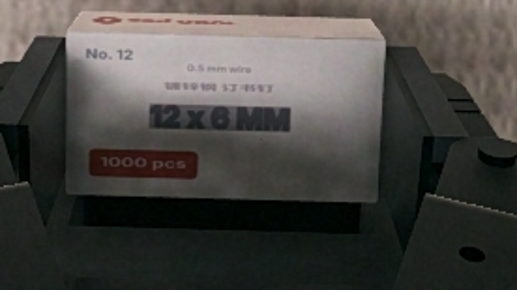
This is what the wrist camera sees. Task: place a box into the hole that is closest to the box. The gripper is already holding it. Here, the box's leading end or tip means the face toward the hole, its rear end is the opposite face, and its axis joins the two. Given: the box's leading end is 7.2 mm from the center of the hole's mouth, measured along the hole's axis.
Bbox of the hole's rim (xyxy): [67, 175, 376, 234]

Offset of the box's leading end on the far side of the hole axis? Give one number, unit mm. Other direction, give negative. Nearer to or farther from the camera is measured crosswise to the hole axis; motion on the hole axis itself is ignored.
-4

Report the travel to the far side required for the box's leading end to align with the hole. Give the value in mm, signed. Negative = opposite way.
4
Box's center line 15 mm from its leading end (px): (223, 103)
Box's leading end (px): (221, 181)
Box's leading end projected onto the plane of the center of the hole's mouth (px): (220, 214)

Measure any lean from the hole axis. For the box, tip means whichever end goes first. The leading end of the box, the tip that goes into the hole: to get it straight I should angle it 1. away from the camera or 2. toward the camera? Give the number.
1
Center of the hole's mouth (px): (222, 203)
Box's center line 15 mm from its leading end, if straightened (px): (223, 108)
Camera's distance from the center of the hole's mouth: 16.7 cm
